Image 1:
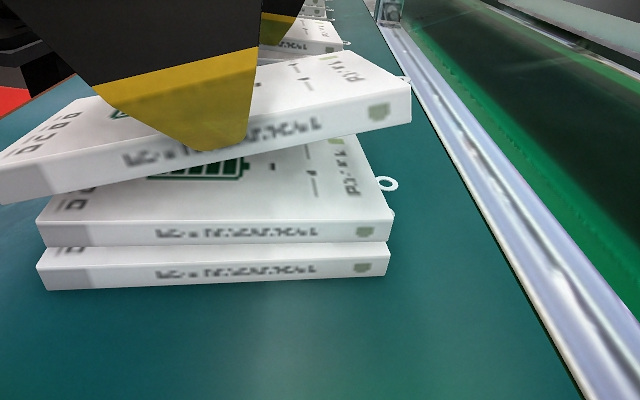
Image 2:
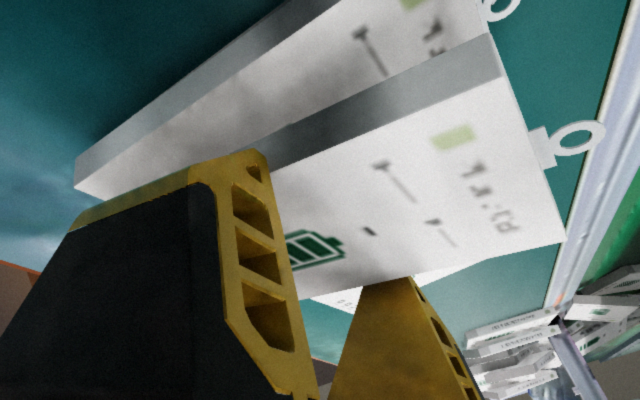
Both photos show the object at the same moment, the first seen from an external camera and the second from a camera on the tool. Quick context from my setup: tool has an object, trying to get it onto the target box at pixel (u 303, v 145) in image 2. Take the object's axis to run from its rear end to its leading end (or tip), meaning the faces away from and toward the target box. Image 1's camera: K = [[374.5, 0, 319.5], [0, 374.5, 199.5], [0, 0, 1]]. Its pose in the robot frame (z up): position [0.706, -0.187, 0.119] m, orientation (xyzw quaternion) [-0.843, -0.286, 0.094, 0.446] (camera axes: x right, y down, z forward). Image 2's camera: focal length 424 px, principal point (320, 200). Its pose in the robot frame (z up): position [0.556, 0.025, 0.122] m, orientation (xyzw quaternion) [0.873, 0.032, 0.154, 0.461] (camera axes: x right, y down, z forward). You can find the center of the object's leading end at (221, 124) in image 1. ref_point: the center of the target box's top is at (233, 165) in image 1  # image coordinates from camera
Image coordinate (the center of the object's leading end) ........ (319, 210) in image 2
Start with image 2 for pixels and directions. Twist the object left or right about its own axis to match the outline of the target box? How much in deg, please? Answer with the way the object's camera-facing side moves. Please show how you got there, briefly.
Across its leading end, its midline runs from (184, 256) to (531, 139)
Matched to the target box, that would run from (176, 252) to (534, 147)
So it's rolled about 4° left
So: 4° right
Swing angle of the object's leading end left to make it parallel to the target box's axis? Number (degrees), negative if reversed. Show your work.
Leading end at (319, 210)
10 mm back along its center line: (318, 237)
If it were straight, that would be at (326, 236)
The difference has a component of 7.7 px left
At about 3.13 px/mm, that's 7.7 / 3.13 = 2.5 mm
Its rear end leans asin(2.5 / 10) = 14° that way, so its leading end points right
So: 14
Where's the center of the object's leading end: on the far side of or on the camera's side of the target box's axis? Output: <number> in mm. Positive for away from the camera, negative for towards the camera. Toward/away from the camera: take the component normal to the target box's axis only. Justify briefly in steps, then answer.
Image 2: leading end at (319, 210), target box at (303, 145)
Image 1: leading end at (221, 124), target box at (233, 165)
Let g be the gap along the axis, d the offset away from image 2's camera, and s the offset to the right in image 2
s ≈ -1.1 mm
In image 2 it looks 22.1 mm out along the axis: 0.77 g + 0.64 d = 22.1
In image 1 it looks 17.0 mm out along the axis: 0.86 g - 0.46 d - 0.23 s = 17.0
Solving: g = 23.1 mm, d = 6.8 mm
So: 6.8
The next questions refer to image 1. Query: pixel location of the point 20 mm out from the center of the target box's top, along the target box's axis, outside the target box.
(231, 125)
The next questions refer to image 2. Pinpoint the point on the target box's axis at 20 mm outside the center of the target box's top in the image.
(317, 191)
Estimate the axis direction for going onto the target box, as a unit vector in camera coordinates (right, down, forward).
[-0.24, -0.82, 0.53]
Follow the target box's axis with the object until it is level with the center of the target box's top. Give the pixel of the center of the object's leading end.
(303, 157)
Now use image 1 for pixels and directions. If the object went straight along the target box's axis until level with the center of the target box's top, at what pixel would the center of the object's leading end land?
(224, 172)
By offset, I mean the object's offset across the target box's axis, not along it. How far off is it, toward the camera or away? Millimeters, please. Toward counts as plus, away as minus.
+5.5 mm
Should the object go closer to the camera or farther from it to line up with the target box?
Farther
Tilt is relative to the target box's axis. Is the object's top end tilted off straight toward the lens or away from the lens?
Away from the lens, 8 degrees.
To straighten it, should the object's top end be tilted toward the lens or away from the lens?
Toward the lens, 8 degrees.
